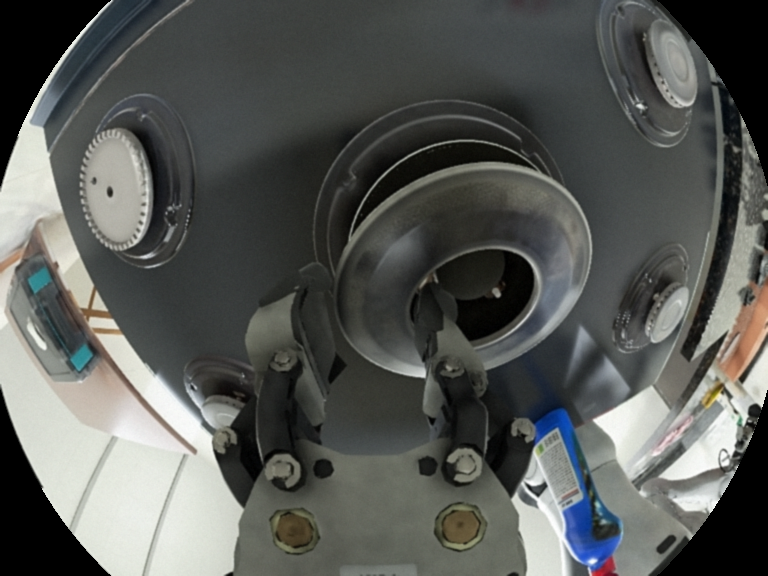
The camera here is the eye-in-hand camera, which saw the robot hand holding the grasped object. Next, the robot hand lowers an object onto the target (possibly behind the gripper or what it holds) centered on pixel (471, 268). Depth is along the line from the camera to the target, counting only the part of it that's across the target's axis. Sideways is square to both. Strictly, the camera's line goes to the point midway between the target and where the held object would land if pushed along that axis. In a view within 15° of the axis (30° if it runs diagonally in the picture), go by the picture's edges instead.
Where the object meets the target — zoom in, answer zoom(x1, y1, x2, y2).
zoom(310, 80, 650, 420)
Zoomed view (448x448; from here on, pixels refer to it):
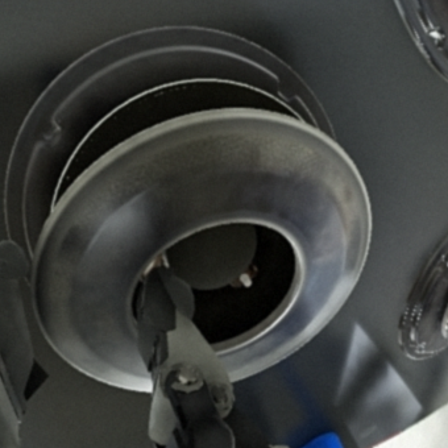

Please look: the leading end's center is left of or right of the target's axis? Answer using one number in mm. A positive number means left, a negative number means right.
8

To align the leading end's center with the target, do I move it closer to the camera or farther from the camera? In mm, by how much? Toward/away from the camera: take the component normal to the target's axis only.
closer, 4 mm

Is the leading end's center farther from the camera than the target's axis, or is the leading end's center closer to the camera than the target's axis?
farther

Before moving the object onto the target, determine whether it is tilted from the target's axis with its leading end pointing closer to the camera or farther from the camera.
closer
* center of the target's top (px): (213, 248)
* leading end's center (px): (217, 291)
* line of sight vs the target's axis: 31 degrees
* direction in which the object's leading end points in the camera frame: [-0.05, -0.65, 0.76]
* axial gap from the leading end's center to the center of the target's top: 20 mm
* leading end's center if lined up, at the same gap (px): (229, 271)
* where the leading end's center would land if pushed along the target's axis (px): (202, 265)
